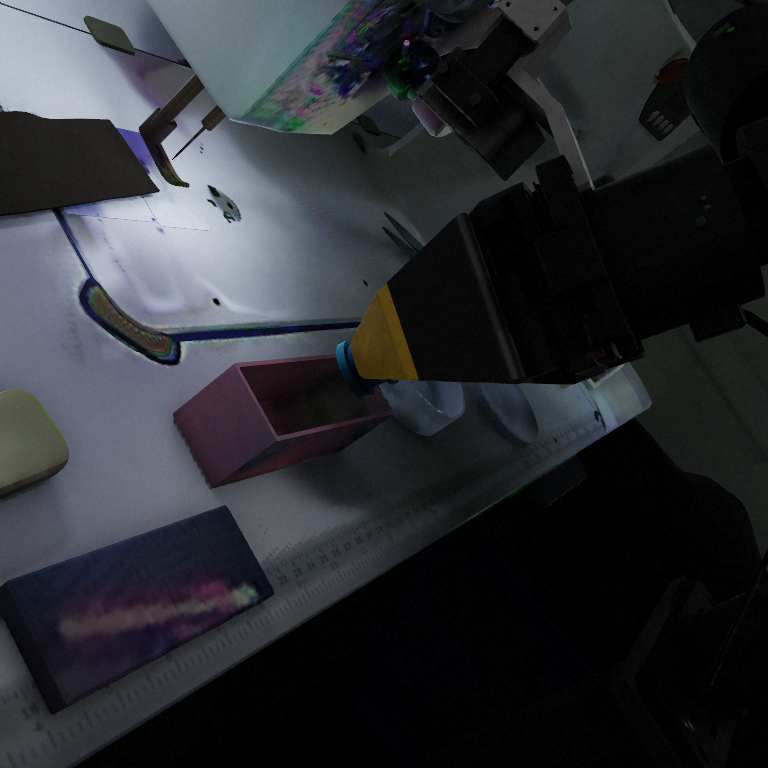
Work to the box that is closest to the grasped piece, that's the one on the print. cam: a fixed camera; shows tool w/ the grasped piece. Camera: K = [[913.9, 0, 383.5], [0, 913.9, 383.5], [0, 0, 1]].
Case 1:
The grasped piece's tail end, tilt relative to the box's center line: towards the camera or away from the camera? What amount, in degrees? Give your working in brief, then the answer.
If it were straight, the grasped piece would be seen about 64° from end-on
It's seen about 70° from end-on
Its tail end leans 70 - 64 = 6° away from the camera, so its leading end points towards the camera
Answer: Away, 6°

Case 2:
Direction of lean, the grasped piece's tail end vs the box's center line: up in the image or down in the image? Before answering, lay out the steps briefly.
Leading end at (352, 371)
10 mm back along its center line: (373, 361)
If it were straight, that would be at (370, 357)
The difference has a component of 4.7 px down in the image
At about 2.54 px/mm, that's 4.7 / 2.54 = 1.9 mm
Its tail end leans asin(1.9 / 10) = 11° that way, so its leading end points up in the image
Answer: Down

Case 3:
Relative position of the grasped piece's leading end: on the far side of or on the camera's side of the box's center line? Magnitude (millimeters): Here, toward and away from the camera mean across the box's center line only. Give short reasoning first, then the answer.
Leading end at (352, 371), box at (322, 391)
Gap along the axis ≈ 14.9 mm
Pushed straight in, it lands at (325, 390)
Its miss has a component of 2.4 px away from the camera
Scale that way ≈ 1.18 px/mm
Offset = 2.4 / 1.18 = 2.0 mm
Answer: Far side, 2.0 mm

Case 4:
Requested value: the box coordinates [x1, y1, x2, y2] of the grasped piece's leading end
[336, 343, 367, 398]

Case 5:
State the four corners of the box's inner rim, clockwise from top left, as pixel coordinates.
(238, 366), (358, 355), (391, 411), (277, 436)

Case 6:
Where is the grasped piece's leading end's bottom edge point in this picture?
(365, 397)
